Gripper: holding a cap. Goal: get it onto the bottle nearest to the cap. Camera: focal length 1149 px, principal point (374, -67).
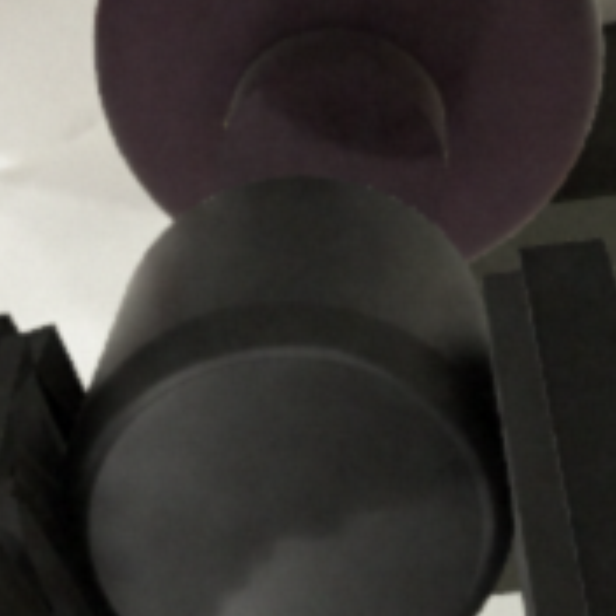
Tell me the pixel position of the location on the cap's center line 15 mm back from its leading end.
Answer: (293, 454)
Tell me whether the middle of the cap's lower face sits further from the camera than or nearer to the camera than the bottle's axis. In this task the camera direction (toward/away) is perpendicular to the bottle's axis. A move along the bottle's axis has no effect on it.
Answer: further
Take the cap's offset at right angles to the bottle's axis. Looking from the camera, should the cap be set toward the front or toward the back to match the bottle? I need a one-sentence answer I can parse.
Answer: It should be set toward the front.
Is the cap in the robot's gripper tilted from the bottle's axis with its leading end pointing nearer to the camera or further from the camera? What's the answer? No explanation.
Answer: further
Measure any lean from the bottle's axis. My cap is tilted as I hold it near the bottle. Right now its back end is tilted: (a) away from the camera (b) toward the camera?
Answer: b
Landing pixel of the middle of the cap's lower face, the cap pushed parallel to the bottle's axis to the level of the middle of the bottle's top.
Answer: (325, 198)
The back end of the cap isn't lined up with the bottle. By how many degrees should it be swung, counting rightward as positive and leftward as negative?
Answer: -2°
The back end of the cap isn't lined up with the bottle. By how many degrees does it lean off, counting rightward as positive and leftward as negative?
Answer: +2°
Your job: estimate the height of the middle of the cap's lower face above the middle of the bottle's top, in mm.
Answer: 25.1
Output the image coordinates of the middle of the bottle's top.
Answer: (330, 174)
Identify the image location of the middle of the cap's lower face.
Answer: (303, 344)
